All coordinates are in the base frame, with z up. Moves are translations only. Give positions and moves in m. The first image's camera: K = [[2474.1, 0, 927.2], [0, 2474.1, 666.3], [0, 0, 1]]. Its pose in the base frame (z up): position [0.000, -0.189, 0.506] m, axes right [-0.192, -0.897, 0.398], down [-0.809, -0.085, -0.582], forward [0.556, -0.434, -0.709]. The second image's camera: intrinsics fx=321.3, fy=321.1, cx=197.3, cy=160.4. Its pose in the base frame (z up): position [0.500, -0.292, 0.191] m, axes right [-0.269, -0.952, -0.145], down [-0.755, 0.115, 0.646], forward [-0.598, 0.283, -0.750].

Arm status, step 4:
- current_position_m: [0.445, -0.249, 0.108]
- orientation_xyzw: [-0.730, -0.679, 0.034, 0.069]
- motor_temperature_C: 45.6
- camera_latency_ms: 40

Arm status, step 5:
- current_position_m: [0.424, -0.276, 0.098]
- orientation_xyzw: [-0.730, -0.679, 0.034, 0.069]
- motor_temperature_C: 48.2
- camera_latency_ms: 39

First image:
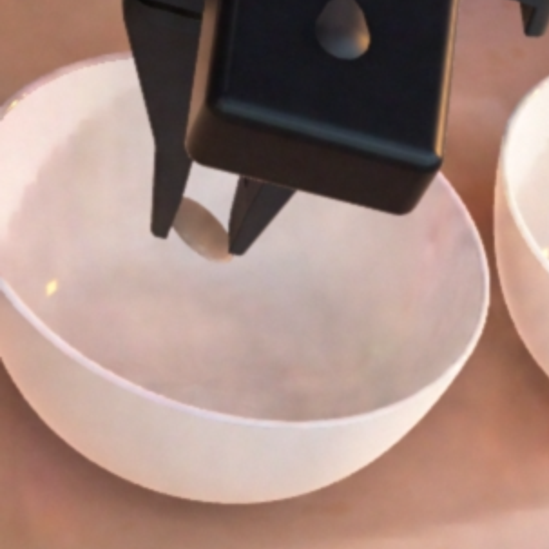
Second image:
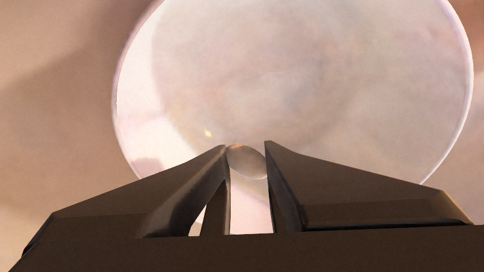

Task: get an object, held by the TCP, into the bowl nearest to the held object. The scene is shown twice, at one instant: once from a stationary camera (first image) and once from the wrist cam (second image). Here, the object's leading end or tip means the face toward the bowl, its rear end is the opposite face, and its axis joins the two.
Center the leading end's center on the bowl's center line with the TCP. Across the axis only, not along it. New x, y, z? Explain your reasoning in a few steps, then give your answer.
Now at [0.424, -0.276, 0.098]
Move by [0.006, -0.010, 0.000]
x: 0.424 + 0.006 = 0.430
y: -0.276 - 0.010 = -0.286
z: 0.098 + 0.000 = 0.098
So: [0.430, -0.286, 0.098]

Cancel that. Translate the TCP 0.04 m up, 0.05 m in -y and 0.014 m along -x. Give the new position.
[0.410, -0.326, 0.138]
